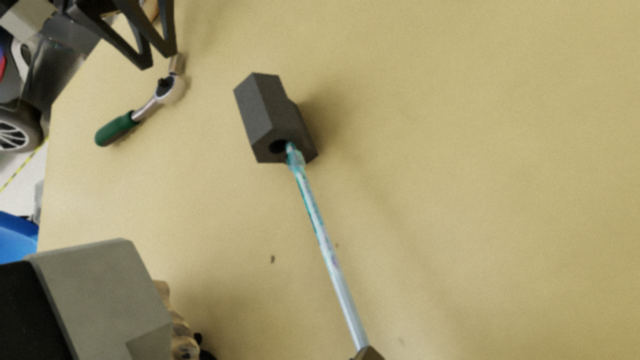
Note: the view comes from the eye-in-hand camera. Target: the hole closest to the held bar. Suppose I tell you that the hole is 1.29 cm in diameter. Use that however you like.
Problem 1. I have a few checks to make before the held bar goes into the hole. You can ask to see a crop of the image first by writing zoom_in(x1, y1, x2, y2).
zoom_in(230, 120, 330, 220)
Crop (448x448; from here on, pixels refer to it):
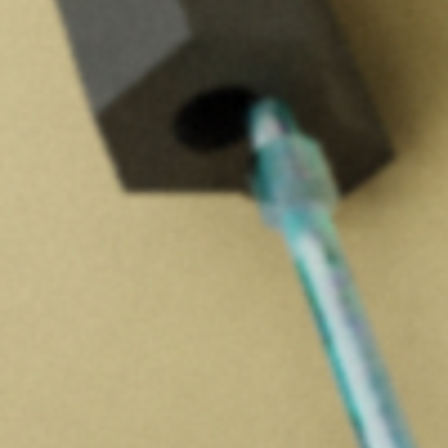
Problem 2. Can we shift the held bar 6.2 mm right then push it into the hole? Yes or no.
No. That move goes the wrong way. Swing the held bar's tail end 5.5° farther from the camera, pivoting on its leading end. Move the held bar 6.2 mm left. Then slide it straight in.
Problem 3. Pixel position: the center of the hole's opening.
x=218, y=119
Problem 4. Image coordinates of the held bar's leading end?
x=265, y=111
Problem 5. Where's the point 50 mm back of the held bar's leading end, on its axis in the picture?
x=371, y=400
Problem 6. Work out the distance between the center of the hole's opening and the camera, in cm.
24.4 cm
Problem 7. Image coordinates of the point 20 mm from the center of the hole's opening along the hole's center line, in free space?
x=260, y=233
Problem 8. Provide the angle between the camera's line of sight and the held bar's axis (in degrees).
46.1°
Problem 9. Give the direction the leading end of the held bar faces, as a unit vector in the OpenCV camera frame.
[-0.30, -0.73, 0.61]
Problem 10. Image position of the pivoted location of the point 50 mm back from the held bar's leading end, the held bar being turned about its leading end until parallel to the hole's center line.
x=383, y=417
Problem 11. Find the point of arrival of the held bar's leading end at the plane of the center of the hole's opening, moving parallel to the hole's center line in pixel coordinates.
x=261, y=102
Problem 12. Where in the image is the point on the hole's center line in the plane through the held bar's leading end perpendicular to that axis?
x=222, y=129
